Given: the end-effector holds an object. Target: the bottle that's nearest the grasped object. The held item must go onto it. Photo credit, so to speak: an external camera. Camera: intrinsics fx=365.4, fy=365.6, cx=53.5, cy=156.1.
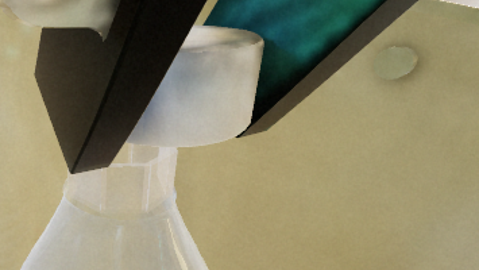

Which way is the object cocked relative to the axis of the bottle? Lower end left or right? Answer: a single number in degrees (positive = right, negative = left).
1
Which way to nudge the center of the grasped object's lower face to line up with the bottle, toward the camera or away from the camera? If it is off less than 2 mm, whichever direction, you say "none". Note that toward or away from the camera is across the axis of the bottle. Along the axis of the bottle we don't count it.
Away
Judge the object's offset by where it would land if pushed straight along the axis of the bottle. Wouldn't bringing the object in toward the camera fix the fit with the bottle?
No
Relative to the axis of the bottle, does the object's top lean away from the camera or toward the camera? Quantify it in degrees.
0°
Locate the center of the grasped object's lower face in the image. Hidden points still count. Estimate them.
(159, 117)
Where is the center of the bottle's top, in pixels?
(119, 142)
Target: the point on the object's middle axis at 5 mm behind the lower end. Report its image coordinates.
(161, 89)
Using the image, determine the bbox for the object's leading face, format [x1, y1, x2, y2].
[78, 94, 248, 150]
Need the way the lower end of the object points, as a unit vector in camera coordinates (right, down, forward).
[0.05, 0.90, 0.43]
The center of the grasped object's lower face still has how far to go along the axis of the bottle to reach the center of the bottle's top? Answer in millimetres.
8.4 mm
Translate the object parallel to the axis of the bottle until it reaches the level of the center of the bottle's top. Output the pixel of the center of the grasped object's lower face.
(155, 160)
